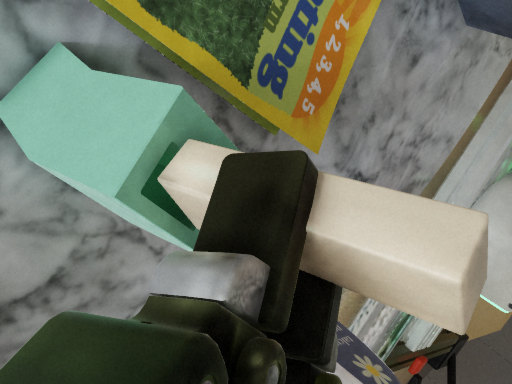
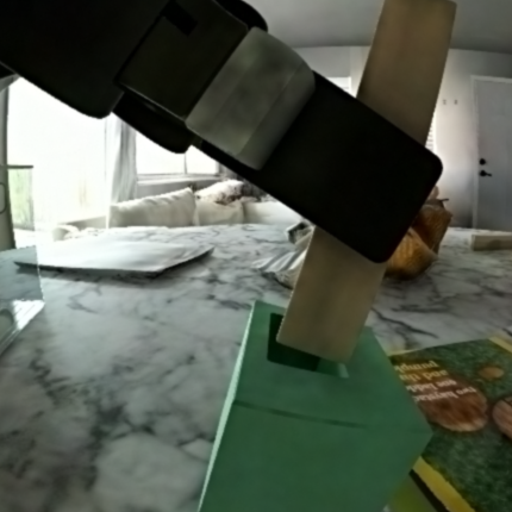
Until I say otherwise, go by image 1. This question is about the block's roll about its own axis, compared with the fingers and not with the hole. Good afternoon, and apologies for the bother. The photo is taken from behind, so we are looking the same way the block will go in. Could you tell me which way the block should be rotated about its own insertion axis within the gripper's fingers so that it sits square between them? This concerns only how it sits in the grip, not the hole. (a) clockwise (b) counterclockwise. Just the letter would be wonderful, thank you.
b
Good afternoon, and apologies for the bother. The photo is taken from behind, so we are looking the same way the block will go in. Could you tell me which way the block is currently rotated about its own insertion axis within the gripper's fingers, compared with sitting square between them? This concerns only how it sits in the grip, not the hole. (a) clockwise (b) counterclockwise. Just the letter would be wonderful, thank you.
a
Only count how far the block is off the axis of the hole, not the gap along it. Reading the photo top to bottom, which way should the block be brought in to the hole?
Toward the bottom
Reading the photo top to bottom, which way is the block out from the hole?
Toward the top
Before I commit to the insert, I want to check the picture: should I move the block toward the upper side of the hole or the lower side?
Move it toward the lower side in the picture.
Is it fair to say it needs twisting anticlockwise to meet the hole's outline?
Yes
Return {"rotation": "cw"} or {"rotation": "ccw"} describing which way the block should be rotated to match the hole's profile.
{"rotation": "ccw"}
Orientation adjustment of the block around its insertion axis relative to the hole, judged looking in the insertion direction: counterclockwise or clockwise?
counterclockwise
